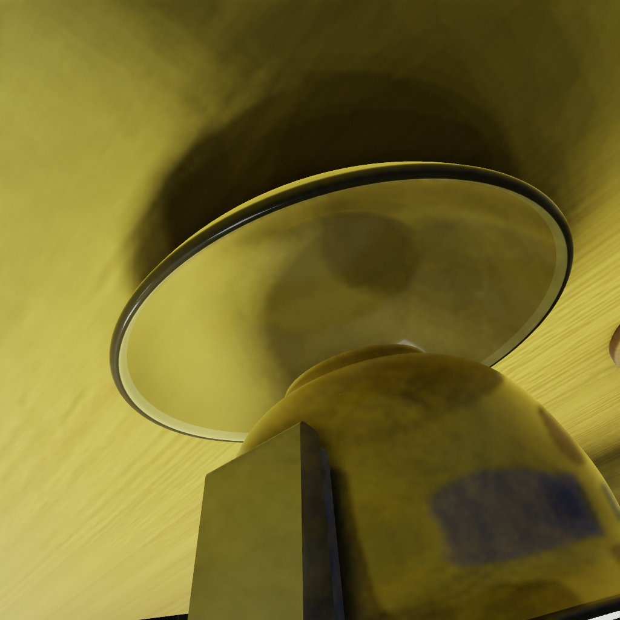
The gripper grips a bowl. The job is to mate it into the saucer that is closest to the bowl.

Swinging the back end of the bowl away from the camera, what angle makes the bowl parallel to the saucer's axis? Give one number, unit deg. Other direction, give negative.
0
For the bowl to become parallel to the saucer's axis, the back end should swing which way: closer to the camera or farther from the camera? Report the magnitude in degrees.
0°
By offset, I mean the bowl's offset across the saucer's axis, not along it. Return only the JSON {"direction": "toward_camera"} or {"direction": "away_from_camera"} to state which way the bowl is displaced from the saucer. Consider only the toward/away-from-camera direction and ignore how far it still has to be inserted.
{"direction": "away_from_camera"}
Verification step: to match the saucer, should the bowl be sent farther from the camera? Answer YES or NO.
NO
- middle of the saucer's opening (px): (350, 343)
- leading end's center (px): (357, 384)
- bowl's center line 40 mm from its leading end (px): (417, 572)
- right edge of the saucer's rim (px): (562, 277)
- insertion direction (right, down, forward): [-0.23, -0.81, 0.54]
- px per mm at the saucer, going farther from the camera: 2.3
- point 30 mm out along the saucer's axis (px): (395, 483)
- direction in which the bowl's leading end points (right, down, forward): [-0.24, -0.81, 0.53]
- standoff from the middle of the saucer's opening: 4 mm
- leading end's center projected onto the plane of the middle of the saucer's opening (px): (352, 370)
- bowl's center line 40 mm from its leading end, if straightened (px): (416, 572)
